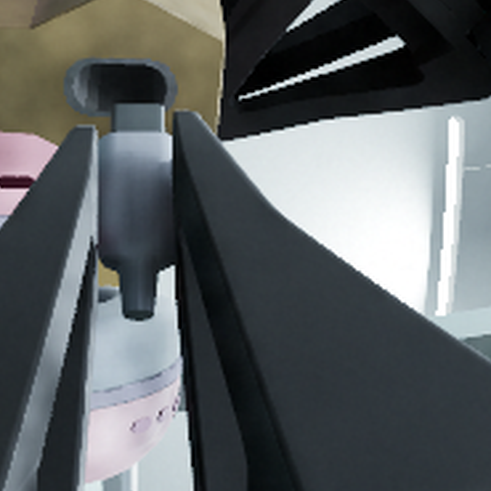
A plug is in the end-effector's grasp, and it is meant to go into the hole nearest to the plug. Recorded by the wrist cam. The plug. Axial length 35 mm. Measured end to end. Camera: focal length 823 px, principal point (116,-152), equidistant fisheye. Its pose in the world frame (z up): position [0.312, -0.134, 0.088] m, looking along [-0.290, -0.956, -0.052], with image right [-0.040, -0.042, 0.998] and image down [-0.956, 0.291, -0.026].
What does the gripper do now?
Tilt the plug's tail end 2° to the left and 17° nearer to the camera, pivoting on its leading end. Move the plug 2.8 mm to the left. Then guide it straight in.

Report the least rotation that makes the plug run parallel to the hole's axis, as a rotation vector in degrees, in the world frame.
[-1, 0, -18]

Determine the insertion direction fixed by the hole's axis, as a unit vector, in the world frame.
[0.00, -1.00, 0.00]

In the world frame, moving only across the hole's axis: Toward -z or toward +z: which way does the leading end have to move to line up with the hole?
-z

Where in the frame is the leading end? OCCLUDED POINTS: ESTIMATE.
(137,108)

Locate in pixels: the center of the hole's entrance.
(120,88)

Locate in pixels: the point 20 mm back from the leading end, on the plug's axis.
(138,221)

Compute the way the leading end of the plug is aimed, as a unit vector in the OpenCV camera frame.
[0.01, -0.57, 0.82]

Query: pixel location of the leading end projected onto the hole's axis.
(118,108)

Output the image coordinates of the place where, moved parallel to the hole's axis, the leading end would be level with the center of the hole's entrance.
(138,88)
